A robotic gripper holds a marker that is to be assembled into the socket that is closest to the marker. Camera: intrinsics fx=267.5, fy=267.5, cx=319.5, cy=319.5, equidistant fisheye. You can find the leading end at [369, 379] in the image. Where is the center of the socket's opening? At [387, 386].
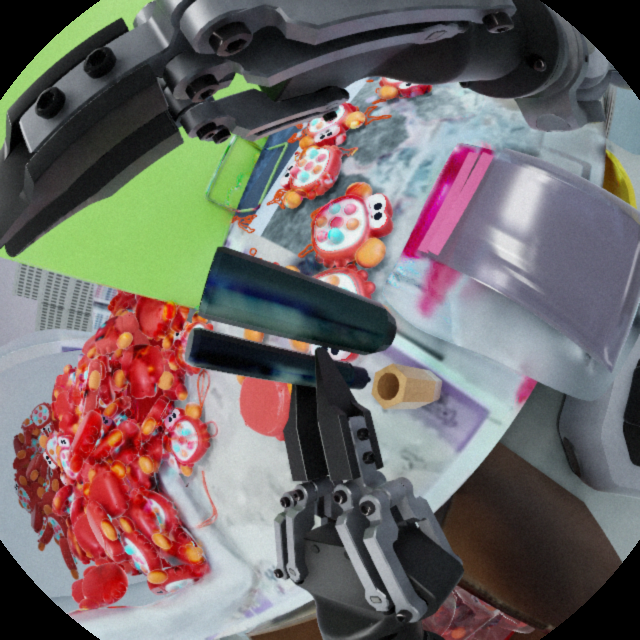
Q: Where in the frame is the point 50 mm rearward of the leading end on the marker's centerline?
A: [299, 368]
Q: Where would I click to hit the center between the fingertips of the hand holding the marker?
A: [309, 351]
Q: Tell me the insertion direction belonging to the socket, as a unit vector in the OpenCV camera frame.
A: [0.78, 0.24, 0.57]
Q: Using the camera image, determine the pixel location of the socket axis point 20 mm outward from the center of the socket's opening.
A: [367, 384]
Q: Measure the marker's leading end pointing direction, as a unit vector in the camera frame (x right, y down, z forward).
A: [0.77, 0.25, 0.59]
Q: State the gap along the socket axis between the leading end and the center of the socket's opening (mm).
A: 24 mm
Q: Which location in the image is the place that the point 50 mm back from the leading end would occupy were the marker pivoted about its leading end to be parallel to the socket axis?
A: [298, 369]
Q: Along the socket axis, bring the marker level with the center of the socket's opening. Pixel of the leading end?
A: [394, 382]
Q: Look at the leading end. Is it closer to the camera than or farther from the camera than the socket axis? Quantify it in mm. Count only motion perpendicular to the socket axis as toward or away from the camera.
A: Closer, 5 mm
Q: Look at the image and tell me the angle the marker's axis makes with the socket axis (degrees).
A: 1°
